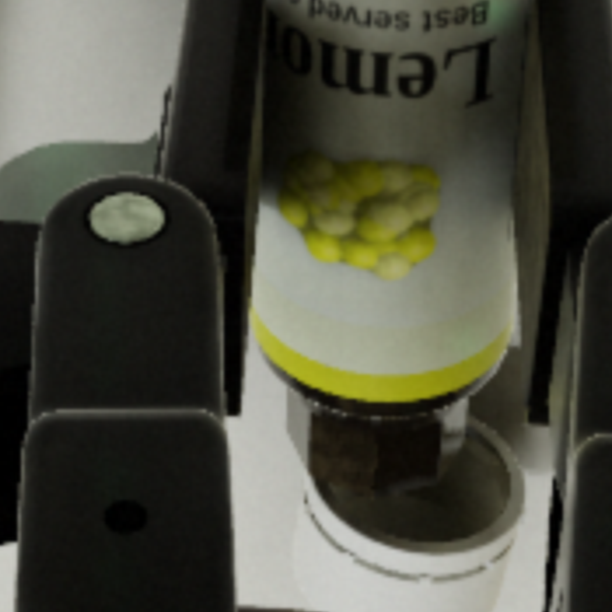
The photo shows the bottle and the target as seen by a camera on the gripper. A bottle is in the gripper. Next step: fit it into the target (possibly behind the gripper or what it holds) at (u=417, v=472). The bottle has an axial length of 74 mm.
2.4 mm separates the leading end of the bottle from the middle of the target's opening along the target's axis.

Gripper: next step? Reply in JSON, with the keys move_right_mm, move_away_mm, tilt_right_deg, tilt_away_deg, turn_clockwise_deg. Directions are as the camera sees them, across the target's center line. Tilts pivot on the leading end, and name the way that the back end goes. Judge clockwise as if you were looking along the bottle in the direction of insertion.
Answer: {"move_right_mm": 4.6, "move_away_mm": -1.2, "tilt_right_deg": 7, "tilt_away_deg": 1, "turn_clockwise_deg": 0}
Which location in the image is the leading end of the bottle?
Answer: (375, 434)
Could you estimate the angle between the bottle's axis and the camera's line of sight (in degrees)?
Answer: 47°
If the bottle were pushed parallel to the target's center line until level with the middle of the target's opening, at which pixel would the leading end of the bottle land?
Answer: (371, 452)
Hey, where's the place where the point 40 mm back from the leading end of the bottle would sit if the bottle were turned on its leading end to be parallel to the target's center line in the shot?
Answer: (446, 87)
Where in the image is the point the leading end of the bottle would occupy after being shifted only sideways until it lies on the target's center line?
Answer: (421, 453)
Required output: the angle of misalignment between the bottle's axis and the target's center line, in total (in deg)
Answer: 7°
